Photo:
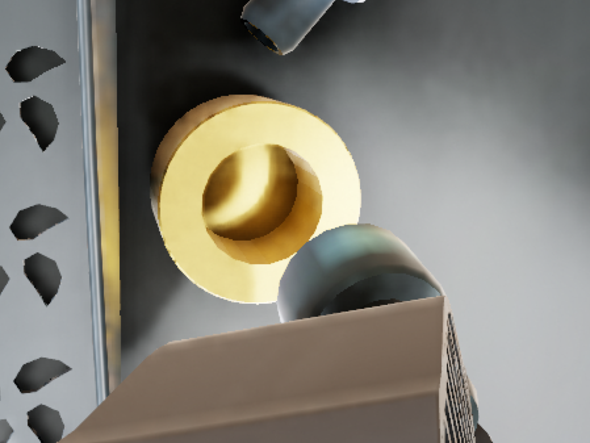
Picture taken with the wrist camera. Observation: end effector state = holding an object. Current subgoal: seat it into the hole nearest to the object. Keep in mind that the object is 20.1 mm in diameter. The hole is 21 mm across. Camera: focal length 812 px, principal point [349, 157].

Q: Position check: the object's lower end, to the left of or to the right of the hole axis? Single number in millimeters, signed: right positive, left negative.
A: 5.5
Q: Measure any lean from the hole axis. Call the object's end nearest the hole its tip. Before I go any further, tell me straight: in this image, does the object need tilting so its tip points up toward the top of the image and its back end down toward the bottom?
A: No
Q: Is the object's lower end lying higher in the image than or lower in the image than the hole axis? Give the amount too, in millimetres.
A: Lower, 6.4 mm
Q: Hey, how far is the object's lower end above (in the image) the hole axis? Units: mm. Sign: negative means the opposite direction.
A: -6.4
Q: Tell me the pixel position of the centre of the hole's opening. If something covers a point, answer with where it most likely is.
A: [263, 204]
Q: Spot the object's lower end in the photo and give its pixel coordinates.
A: [346, 287]
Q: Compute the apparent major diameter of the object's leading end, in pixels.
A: 145 px
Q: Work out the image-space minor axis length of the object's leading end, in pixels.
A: 120 px
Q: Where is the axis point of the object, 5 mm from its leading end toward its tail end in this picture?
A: [357, 304]
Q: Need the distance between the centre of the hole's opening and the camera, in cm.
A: 14.1 cm
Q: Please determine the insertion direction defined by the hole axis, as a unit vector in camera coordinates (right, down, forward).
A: [-0.30, -0.13, 0.95]
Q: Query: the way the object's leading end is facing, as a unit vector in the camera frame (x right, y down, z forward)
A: [-0.31, -0.33, 0.89]
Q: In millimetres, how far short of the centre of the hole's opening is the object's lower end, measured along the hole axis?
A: 30.4 mm
